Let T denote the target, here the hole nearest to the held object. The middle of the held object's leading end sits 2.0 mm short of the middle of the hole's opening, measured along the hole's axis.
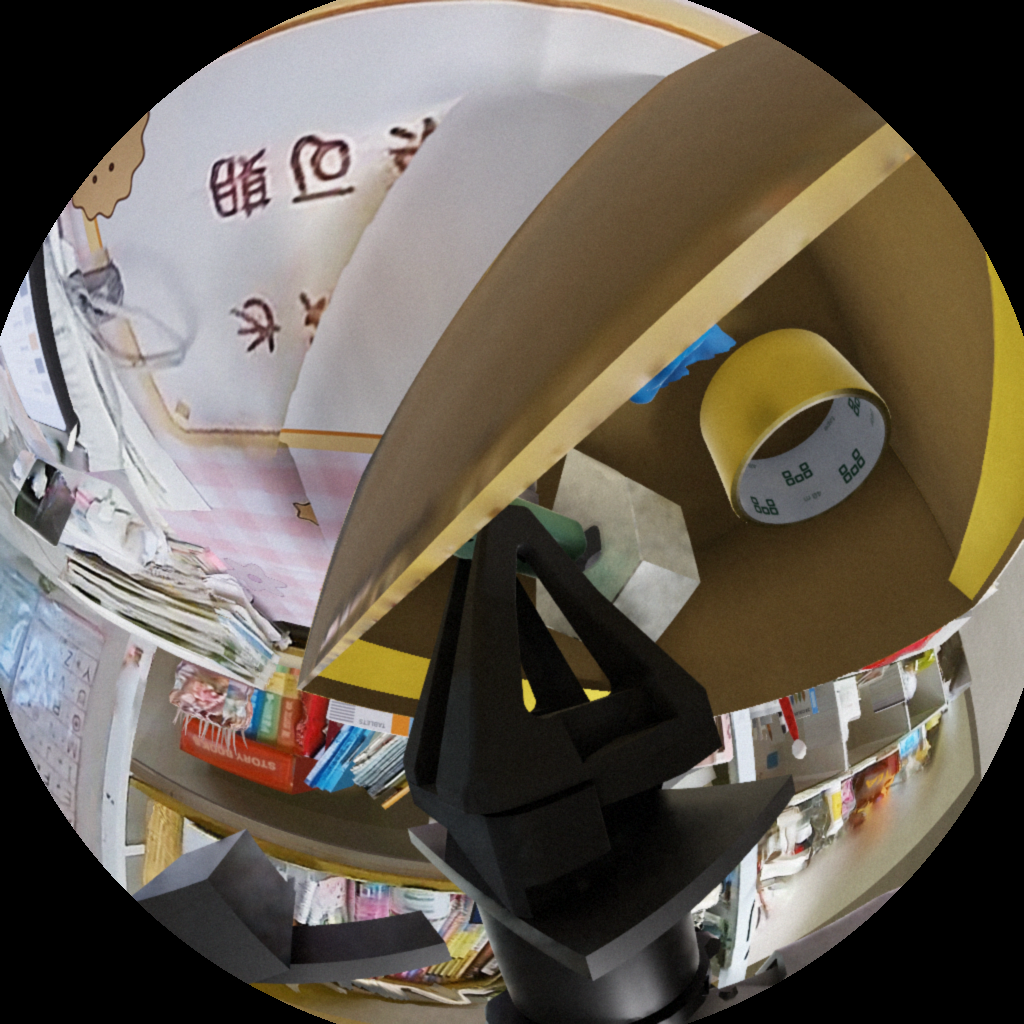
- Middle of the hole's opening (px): x=578, y=555
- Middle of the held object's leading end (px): x=571, y=554
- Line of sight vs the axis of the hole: 56.3 deg
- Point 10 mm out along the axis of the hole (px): x=555, y=547
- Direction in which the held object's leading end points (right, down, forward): [0.87, 0.32, 0.37]
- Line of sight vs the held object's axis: 57.7 deg
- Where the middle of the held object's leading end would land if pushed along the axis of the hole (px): x=575, y=556
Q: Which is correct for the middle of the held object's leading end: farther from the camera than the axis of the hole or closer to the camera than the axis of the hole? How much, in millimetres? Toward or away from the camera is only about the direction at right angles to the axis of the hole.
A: 1.6 mm farther
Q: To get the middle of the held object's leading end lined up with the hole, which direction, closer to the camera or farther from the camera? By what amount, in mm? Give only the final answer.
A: 1.6 mm closer
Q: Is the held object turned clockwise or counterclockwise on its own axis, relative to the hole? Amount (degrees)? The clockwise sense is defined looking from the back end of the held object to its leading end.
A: 12.0 deg counterclockwise
